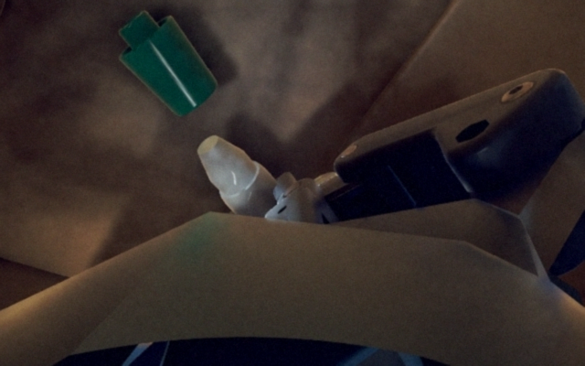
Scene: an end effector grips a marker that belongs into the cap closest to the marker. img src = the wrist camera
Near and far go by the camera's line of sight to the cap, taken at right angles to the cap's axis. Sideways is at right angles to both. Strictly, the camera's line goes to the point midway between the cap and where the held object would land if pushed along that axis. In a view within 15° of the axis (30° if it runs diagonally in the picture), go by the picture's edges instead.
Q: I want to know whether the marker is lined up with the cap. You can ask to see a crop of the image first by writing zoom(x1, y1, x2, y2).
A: zoom(110, 60, 300, 250)
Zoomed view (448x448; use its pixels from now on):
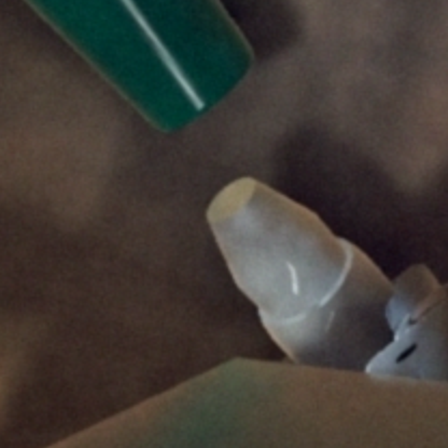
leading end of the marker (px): [230, 199]
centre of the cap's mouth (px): [205, 90]
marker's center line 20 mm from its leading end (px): [318, 295]
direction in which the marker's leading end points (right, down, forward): [-0.52, -0.63, -0.58]
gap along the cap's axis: 11.5 mm
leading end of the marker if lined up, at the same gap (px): [261, 156]
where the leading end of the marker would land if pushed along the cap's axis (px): [172, 133]
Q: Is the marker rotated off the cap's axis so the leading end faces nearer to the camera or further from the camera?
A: nearer
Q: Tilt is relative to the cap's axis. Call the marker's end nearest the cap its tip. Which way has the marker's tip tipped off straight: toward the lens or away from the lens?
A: Toward the lens, by 5°.
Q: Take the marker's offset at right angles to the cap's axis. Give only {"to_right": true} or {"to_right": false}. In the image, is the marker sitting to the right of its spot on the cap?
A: {"to_right": false}
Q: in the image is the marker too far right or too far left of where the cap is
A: too far left
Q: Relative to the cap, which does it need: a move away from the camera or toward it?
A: away
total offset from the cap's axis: 8.7 mm
